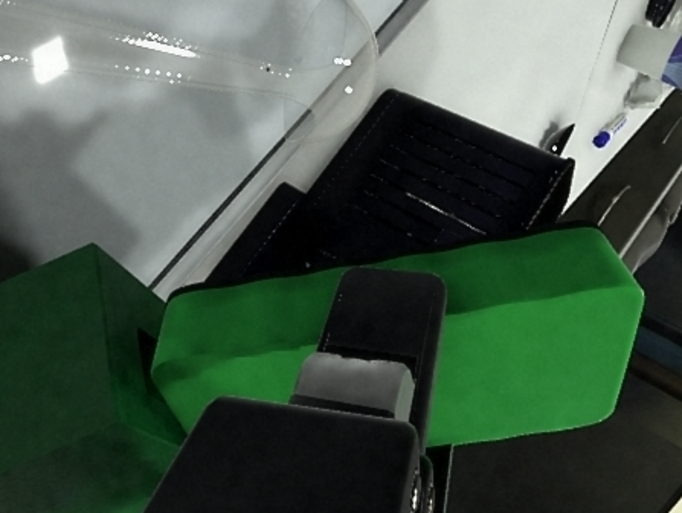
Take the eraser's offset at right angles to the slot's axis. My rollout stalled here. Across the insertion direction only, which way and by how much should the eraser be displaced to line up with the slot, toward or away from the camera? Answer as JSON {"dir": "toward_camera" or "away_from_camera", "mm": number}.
{"dir": "away_from_camera", "mm": 19.4}
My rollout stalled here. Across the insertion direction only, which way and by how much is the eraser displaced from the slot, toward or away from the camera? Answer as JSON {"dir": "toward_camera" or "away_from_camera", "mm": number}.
{"dir": "toward_camera", "mm": 19.4}
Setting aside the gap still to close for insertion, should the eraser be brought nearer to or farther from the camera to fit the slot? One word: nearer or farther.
farther
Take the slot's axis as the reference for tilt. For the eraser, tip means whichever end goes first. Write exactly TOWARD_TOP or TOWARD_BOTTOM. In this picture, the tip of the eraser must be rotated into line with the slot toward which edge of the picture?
TOWARD_BOTTOM
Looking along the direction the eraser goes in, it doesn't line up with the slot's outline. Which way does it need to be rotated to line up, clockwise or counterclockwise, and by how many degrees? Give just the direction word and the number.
counterclockwise 14.6
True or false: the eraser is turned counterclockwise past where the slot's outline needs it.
False
